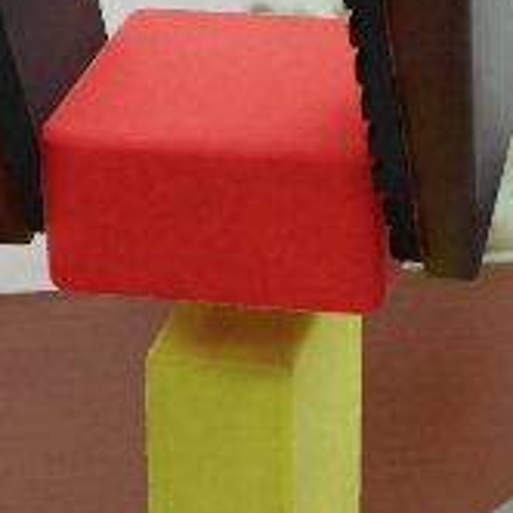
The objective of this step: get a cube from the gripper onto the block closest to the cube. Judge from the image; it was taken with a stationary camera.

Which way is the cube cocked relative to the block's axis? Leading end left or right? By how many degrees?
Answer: Right, 1°

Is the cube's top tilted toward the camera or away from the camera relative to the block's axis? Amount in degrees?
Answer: Away, 1°

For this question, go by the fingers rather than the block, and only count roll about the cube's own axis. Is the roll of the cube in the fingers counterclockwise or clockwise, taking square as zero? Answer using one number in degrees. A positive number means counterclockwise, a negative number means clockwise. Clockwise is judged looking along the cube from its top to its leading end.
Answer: 0

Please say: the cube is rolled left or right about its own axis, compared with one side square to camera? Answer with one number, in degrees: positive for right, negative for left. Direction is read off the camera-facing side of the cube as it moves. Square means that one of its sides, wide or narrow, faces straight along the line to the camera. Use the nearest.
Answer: -16

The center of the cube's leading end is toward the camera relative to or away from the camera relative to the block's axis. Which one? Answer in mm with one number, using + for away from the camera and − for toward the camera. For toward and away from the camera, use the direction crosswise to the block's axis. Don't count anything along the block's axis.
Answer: -2.5

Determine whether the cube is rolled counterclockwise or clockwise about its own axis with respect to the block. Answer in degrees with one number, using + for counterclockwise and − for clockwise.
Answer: 0
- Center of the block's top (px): [256, 289]
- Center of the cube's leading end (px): [253, 234]
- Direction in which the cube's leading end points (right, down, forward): [0.06, 0.86, 0.51]
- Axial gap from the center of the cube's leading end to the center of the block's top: 6.7 mm
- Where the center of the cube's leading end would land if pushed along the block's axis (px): [254, 302]
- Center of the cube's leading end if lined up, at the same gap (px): [255, 222]
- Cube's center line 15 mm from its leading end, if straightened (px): [250, 77]
